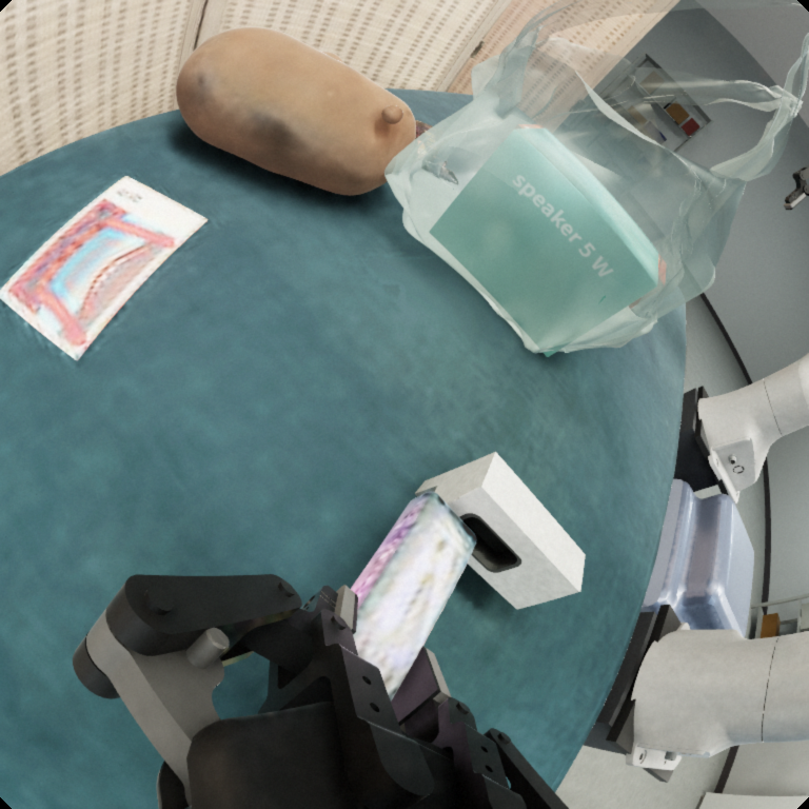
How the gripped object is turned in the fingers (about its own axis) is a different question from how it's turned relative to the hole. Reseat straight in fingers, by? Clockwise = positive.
-7°
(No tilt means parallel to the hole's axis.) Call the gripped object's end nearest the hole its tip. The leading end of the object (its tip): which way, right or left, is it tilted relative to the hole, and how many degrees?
Right, 2°
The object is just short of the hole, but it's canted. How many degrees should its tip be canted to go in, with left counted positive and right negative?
+2°
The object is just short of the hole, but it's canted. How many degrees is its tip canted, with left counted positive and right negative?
-2°
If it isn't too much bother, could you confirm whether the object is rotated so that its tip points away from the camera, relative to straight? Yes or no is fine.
No
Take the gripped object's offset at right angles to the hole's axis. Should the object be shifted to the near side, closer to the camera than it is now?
No
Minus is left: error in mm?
-24.0 mm
